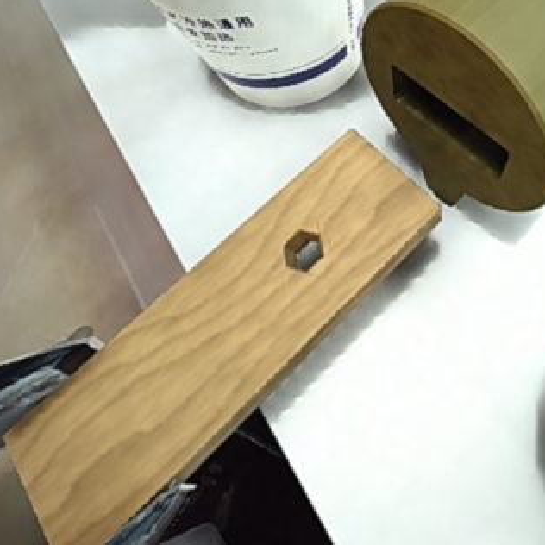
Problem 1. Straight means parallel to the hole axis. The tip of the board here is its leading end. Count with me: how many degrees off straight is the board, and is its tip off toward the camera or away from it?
4 degrees, toward the camera.
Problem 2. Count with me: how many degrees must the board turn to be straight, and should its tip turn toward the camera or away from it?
4 degrees, away from the camera.
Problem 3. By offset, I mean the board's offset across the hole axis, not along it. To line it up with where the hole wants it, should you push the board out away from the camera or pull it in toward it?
Pull in
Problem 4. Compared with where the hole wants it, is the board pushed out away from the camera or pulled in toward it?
Pushed out
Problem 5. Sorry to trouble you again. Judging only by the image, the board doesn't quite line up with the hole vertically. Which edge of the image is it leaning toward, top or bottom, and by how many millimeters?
Bottom, 0.8 mm
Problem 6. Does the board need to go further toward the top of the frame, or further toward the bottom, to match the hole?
Further toward the top
